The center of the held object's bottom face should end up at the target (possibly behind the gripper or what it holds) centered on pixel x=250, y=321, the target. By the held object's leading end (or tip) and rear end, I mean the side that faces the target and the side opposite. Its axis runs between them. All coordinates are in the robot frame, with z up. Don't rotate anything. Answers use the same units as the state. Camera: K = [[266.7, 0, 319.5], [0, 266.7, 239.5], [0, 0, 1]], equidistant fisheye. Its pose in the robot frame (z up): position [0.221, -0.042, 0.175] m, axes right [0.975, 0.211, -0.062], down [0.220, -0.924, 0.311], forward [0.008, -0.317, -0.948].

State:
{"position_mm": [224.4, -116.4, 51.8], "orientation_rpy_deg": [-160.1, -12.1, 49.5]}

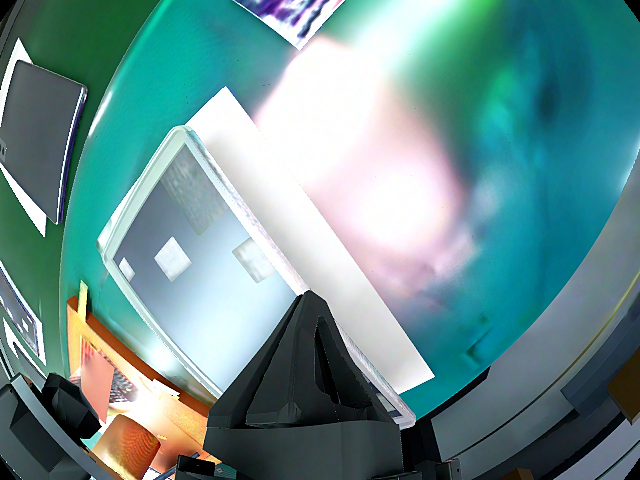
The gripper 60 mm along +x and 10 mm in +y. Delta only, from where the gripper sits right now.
[60.0, 10.0, 0.0]

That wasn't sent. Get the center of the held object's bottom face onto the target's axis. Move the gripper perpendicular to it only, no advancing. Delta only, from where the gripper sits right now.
[3.3, -0.1, 0.0]
